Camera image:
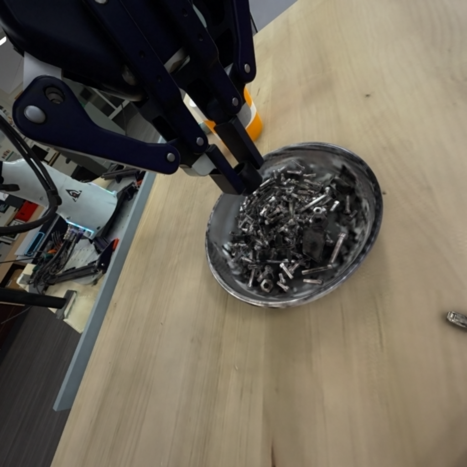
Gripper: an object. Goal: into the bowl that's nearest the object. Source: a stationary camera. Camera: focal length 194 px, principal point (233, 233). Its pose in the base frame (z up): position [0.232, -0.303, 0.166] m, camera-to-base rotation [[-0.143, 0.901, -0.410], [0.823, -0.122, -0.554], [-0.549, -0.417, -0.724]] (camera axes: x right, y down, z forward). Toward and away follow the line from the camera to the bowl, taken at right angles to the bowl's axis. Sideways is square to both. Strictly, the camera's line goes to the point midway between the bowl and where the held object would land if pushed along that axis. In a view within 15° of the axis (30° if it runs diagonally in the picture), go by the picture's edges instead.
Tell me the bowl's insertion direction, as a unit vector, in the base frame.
[0.00, 0.00, -1.00]
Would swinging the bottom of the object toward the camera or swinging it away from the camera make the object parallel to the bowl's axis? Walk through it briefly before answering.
Bottom at (251, 185)
10 mm back along its center line: (243, 176)
If it were straight, that would be at (245, 177)
The difference has a component of 2.1 px away from the camera
At about 0.84 px/mm, that's 2.1 / 0.84 = 2.5 mm
Its top leans asin(2.5 / 10) = 14° that way, so its bottom points toward the camera
So: Away
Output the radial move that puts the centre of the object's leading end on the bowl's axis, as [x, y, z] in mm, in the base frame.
[11.4, 6.8, 0.0]
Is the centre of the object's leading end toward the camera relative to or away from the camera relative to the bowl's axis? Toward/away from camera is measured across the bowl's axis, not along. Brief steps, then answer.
Bottom at (251, 185), bowl at (271, 212)
Gap along the axis ≈ 24.2 mm
Pushed straight in, it lands at (265, 202)
Its miss has a component of 11.9 px away from the camera
Scale that way ≈ 0.9 px/mm
Offset = 11.9 / 0.9 = 13.2 mm
So: Away
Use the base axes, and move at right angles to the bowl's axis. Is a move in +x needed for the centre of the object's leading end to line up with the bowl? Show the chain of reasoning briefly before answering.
Move right ≈ -1.0 mm, along [-0.57, 0.82, 0.00]
Move away from the camera ≈ -13.2 mm, along [-0.82, -0.57, 0.00]
x: -1.0 × -0.57 + -13.2 × -0.82 = 11.4 mm
So: Yes
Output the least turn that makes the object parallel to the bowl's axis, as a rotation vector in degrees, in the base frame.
[-10, 11, 0]
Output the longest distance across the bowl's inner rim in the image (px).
182 px
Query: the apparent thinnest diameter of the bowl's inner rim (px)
141 px
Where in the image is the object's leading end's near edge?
(255, 190)
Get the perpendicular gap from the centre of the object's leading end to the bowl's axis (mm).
13.3 mm
